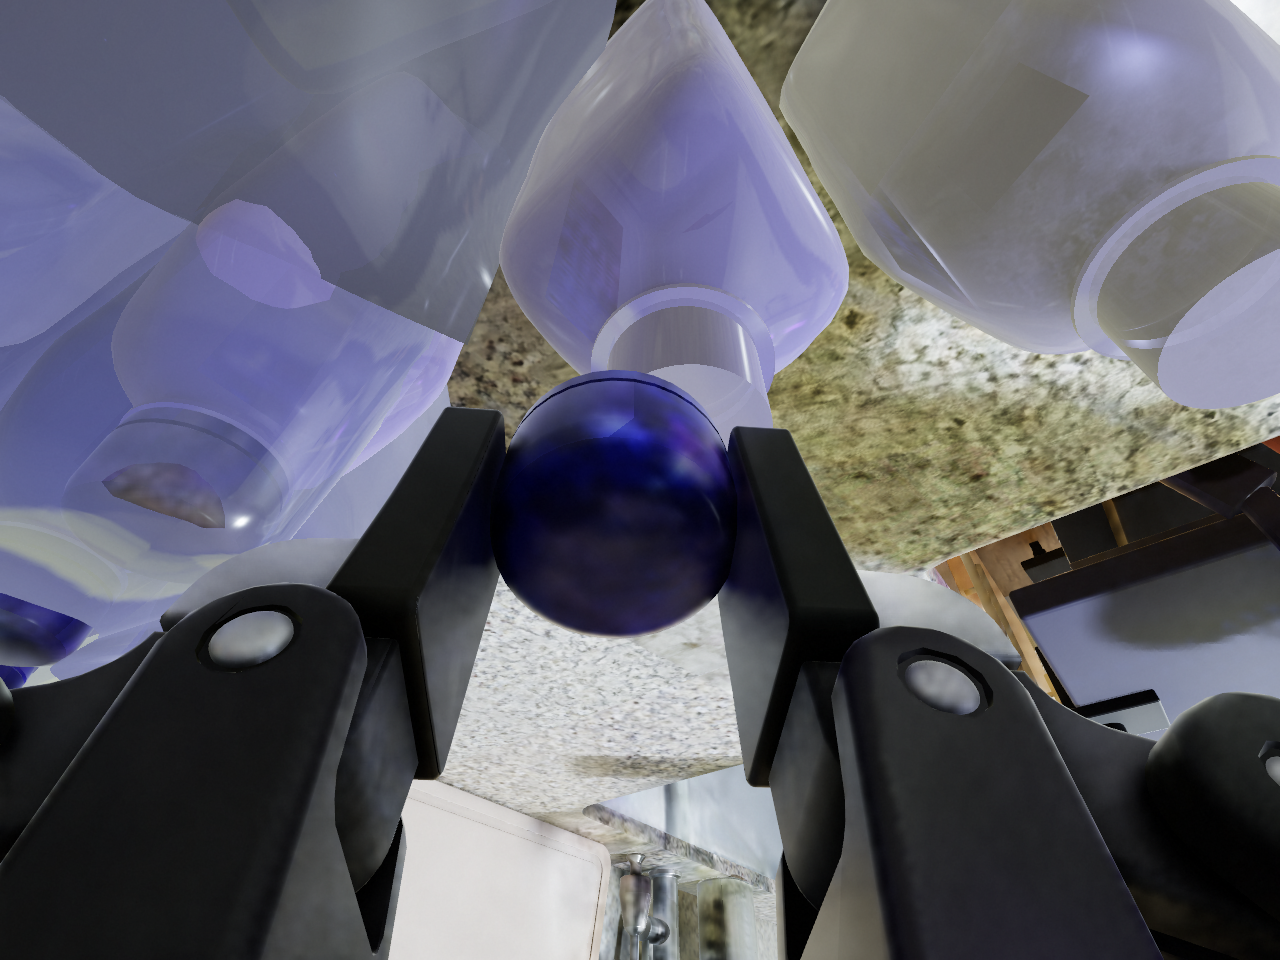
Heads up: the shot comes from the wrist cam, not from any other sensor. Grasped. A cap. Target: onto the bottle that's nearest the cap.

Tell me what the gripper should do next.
Swing the cap's tail end 15 deg to the far side, pivoting on its leading end. Move the cap 10.1 mm right and 0.7 mm to the far side. Then slide it straight on.
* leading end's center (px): (618,473)
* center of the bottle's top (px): (686,436)
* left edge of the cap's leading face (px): (509,474)
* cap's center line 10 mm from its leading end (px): (616,510)
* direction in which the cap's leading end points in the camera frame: [-0.01, -0.49, 0.87]
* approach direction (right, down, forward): [0.02, -0.70, 0.72]
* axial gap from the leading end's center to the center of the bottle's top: 8.9 mm
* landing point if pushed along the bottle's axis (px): (620,433)
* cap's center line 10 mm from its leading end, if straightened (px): (615,526)
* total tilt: 15 deg
